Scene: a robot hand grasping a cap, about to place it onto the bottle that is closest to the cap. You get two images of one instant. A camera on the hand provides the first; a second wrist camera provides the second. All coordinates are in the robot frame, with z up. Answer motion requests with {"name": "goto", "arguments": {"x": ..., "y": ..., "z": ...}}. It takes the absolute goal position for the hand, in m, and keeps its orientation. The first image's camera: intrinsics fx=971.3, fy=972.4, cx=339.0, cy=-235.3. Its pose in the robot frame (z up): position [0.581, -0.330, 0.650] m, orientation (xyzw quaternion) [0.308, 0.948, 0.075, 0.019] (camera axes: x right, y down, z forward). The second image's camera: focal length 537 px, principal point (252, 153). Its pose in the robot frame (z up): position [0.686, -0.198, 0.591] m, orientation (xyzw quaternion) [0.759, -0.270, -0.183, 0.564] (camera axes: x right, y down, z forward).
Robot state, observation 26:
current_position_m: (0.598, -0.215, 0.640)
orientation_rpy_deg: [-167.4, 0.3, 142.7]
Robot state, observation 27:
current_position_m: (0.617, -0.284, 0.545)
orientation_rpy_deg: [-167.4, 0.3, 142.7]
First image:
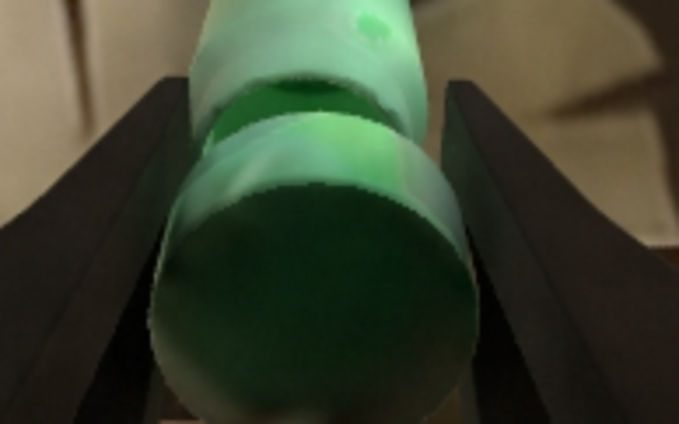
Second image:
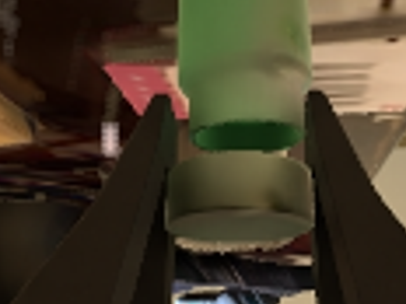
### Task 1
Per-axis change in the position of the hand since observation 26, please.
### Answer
(0.019, -0.069, -0.095)

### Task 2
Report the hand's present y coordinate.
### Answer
-0.284
